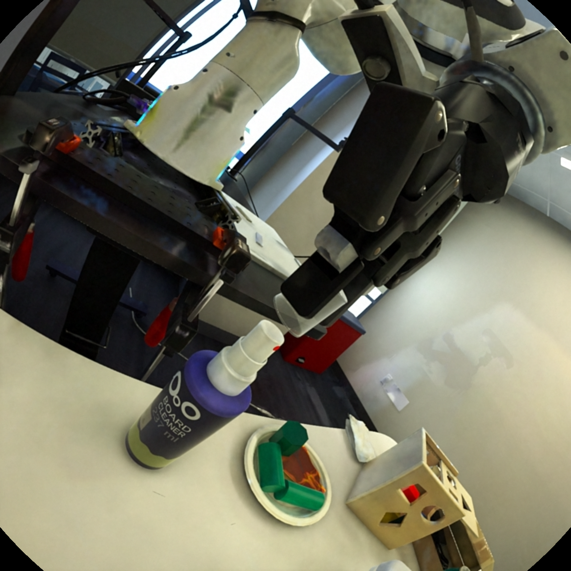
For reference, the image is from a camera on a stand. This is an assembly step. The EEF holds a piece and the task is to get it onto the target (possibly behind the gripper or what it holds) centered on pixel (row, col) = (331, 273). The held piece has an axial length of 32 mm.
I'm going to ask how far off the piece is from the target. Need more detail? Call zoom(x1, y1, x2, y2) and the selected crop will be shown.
zoom(240, 270, 340, 370)
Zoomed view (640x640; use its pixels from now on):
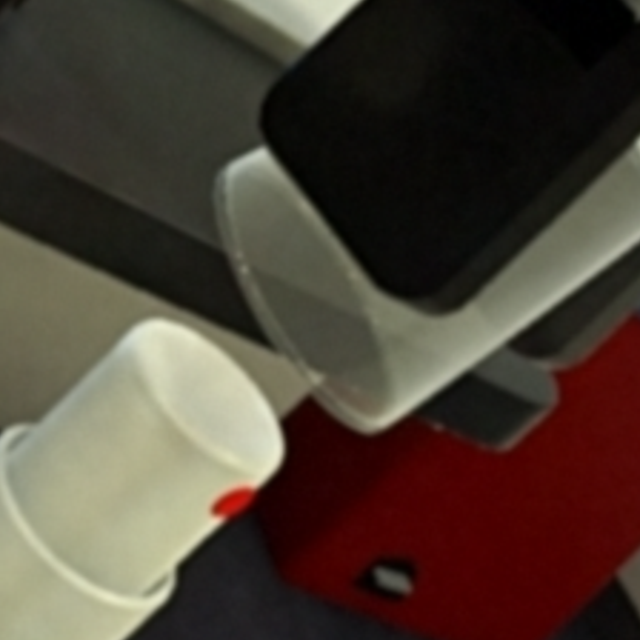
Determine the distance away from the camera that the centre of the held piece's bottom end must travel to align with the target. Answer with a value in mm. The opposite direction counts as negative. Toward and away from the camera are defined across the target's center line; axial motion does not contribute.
2
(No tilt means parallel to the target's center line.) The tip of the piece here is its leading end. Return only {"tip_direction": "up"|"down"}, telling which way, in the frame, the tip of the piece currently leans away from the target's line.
{"tip_direction": "up"}
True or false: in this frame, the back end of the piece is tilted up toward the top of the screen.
False
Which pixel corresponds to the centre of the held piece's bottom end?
(306, 296)
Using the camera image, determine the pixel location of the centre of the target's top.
(212, 391)
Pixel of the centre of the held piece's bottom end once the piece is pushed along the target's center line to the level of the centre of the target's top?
(204, 395)
